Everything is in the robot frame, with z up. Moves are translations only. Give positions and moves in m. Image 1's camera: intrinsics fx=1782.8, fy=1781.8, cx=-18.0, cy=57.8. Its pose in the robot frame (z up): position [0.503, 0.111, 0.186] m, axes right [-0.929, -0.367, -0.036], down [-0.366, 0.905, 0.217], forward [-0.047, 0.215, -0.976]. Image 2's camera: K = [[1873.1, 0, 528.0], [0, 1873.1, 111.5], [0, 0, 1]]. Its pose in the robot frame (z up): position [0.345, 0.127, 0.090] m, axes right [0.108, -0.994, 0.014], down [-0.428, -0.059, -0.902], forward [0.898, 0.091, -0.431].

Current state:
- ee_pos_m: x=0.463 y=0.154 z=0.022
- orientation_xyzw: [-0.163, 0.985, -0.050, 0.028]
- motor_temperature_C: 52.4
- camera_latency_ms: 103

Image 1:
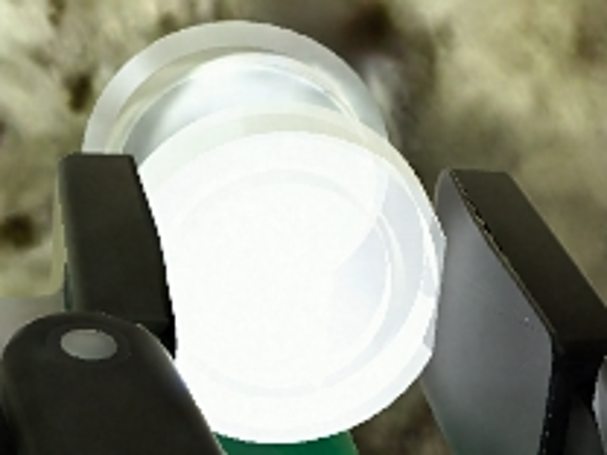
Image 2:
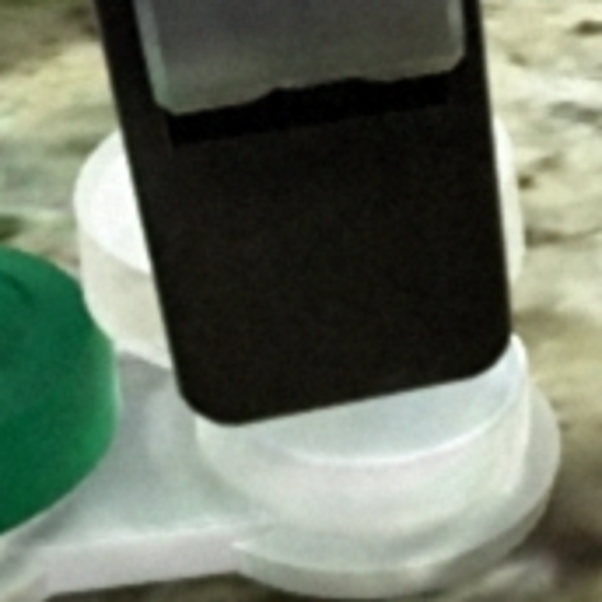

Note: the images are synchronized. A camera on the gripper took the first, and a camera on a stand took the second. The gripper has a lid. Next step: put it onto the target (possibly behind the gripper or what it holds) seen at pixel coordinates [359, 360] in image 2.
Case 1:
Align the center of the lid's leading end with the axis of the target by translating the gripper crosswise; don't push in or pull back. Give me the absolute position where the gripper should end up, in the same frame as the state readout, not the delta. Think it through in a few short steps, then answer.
Now at x=0.463 y=0.154 z=0.022
Move by x=0.003 y=-0.003 z=0.000
x: 0.463 + 0.003 = 0.466
y: 0.154 - 0.003 = 0.151
z: 0.022 + 0.000 = 0.022
Answer: x=0.466 y=0.151 z=0.022
